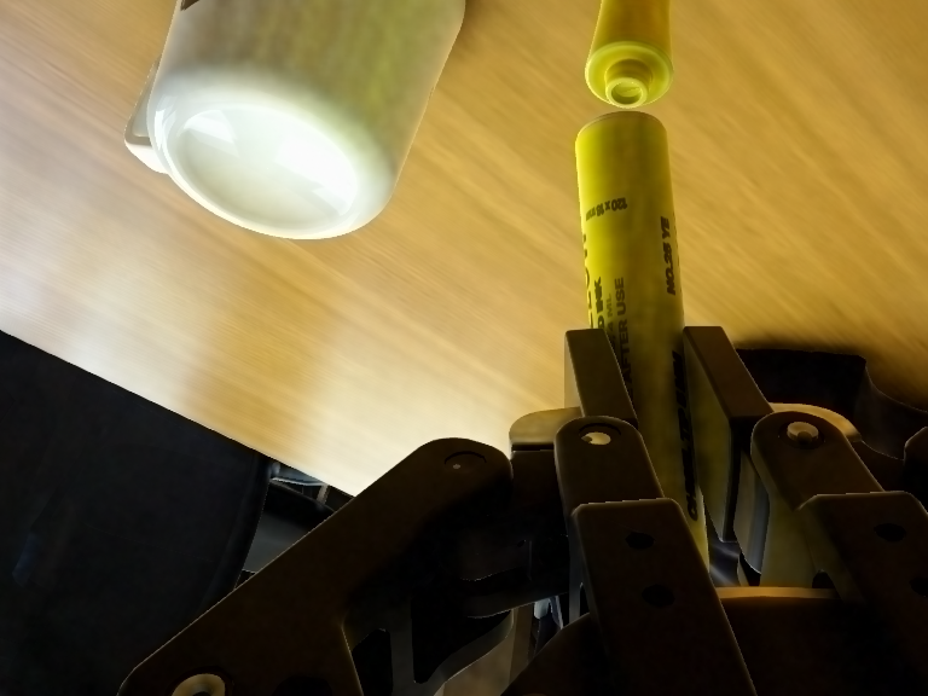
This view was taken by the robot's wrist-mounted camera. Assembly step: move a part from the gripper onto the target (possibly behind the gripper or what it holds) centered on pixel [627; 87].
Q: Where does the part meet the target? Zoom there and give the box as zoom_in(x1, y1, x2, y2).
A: zoom_in(480, 0, 780, 300)
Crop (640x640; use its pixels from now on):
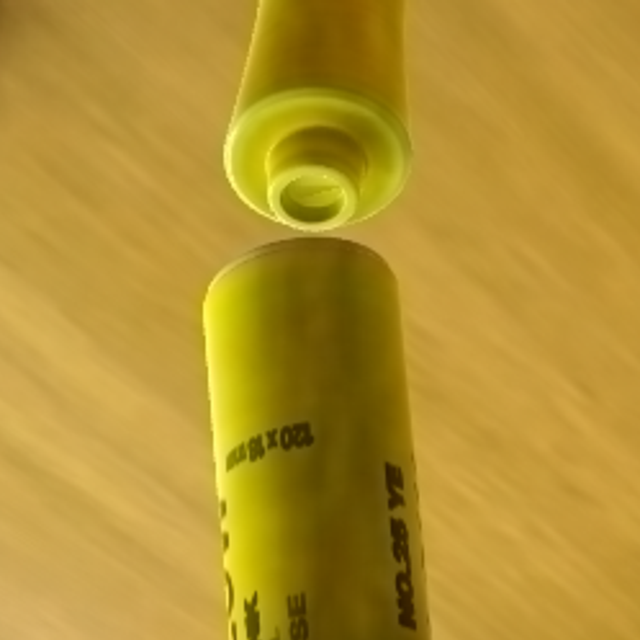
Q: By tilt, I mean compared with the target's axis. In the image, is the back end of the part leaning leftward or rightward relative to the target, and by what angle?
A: Rightward, 9.1°
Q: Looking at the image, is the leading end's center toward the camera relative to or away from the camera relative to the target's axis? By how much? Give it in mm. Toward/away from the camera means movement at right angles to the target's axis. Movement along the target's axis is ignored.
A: Toward, 1.9 mm
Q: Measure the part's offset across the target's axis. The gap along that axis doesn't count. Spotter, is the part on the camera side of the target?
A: Yes
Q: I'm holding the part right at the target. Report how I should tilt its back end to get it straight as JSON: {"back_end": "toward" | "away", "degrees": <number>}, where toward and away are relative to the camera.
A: {"back_end": "toward", "degrees": 11.1}
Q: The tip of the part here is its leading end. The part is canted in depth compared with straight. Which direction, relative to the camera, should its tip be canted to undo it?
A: Away from the camera
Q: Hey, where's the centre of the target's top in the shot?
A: (314, 186)
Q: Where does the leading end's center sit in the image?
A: (299, 287)
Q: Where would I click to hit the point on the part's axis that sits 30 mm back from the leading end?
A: (324, 577)
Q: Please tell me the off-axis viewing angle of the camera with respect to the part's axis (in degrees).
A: 57.9°
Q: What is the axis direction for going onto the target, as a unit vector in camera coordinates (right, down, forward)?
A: [0.16, -0.85, 0.50]
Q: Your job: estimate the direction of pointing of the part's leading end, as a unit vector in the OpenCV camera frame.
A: [-0.02, -0.94, 0.35]
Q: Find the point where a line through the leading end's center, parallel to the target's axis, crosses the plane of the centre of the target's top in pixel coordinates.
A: (311, 171)
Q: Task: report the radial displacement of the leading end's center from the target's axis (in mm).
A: 1.9 mm
